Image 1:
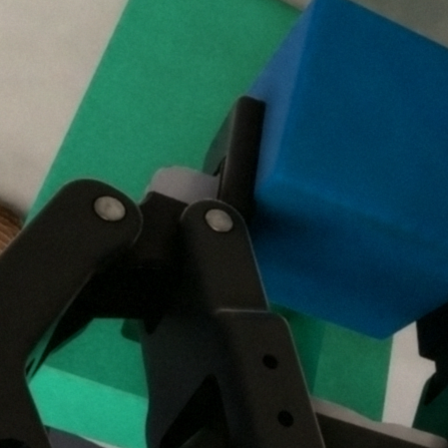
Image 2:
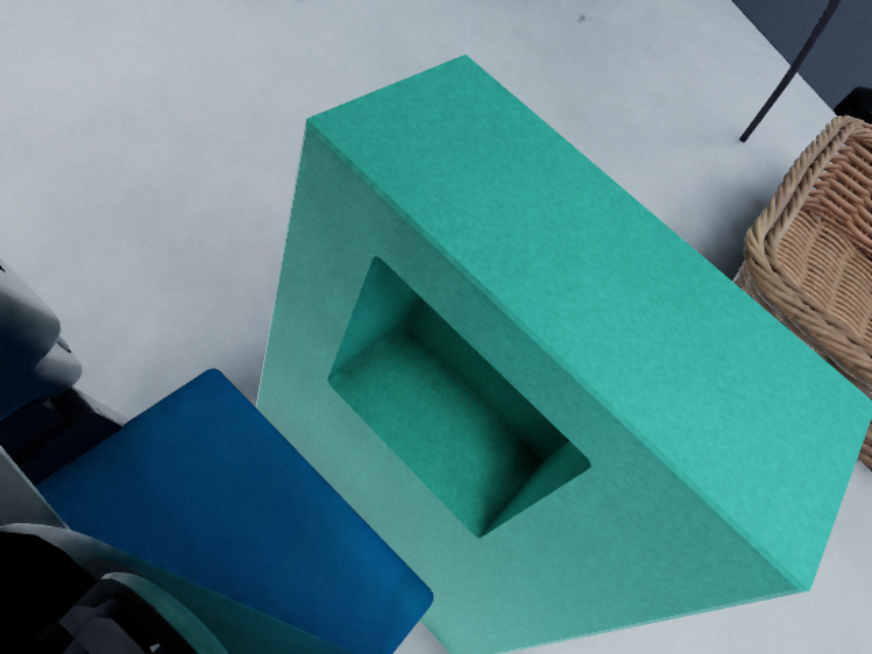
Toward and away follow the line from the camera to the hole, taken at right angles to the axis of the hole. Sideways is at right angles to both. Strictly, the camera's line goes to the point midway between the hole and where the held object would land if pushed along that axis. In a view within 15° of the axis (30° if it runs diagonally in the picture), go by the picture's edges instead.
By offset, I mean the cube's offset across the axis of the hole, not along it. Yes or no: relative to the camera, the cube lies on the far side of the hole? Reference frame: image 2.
Yes

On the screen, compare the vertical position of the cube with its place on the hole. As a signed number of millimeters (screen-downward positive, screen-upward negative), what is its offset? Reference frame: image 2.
-3 mm
